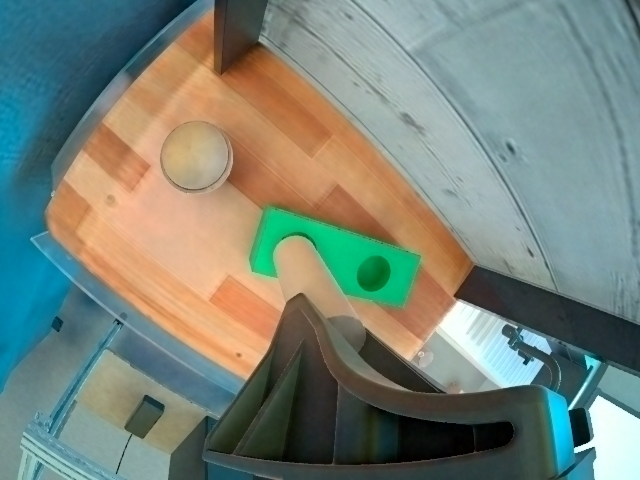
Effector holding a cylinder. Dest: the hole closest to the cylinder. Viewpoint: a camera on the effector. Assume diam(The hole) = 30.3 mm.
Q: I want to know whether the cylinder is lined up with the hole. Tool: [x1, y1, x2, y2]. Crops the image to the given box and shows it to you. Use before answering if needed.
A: [240, 200, 380, 340]
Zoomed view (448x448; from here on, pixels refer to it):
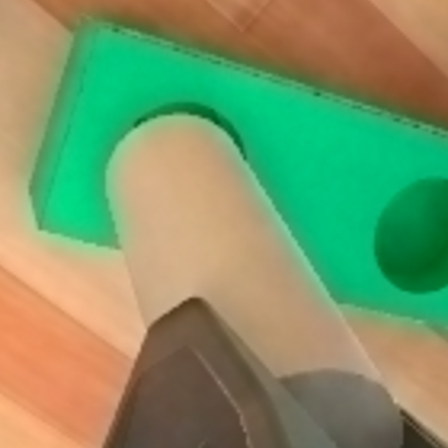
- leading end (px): (174, 179)
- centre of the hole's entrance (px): (181, 168)
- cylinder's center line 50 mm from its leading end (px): (229, 302)
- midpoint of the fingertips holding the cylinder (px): (258, 350)
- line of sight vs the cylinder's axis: 27°
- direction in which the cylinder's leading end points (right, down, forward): [-0.26, -0.37, 0.89]
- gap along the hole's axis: 11.5 mm
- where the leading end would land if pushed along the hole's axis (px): (164, 167)
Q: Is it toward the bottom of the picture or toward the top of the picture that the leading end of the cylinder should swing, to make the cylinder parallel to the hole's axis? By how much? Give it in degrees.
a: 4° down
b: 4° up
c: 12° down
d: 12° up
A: c
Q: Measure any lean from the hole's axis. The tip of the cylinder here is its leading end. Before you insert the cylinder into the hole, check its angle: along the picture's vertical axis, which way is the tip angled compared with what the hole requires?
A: Up
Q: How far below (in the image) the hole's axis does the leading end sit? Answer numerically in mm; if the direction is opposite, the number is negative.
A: -0.4
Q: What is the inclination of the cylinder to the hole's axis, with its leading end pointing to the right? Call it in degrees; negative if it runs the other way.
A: +1
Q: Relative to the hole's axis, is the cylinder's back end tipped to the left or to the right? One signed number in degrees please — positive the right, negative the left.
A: -1
